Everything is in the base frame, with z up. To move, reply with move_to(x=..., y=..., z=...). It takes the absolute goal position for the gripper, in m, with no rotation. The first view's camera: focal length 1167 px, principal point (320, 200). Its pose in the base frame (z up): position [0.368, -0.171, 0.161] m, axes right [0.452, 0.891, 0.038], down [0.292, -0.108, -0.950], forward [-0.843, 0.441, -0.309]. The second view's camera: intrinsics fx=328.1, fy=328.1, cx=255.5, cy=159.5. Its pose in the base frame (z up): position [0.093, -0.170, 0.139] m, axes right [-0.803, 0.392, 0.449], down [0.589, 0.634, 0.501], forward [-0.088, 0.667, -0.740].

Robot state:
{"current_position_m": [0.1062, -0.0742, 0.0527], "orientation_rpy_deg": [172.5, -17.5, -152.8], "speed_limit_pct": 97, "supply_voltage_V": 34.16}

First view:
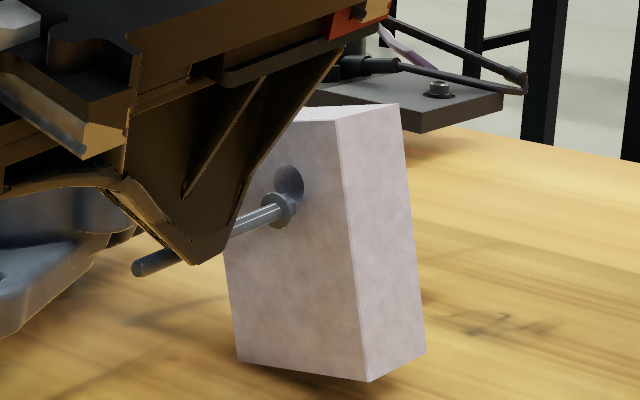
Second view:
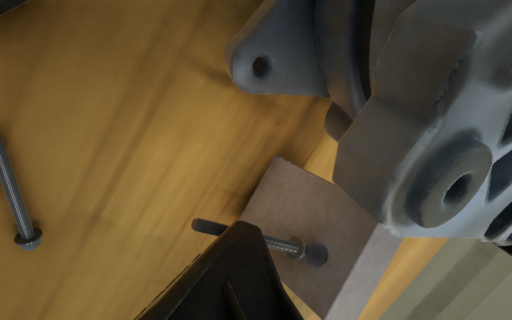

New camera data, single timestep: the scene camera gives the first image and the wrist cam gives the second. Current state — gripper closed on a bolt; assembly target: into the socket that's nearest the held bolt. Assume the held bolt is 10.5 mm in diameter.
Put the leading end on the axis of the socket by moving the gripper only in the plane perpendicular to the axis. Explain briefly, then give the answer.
Now at [0.1062, -0.0742, 0.0527]
Move by [-0.0025, -0.0010, 0.0050]
x: 0.1062 - 0.0025 = 0.1037
y: -0.0742 - 0.0010 = -0.0752
z: 0.0527 + 0.0050 = 0.0577
Answer: move_to(x=0.1037, y=-0.0752, z=0.0577)
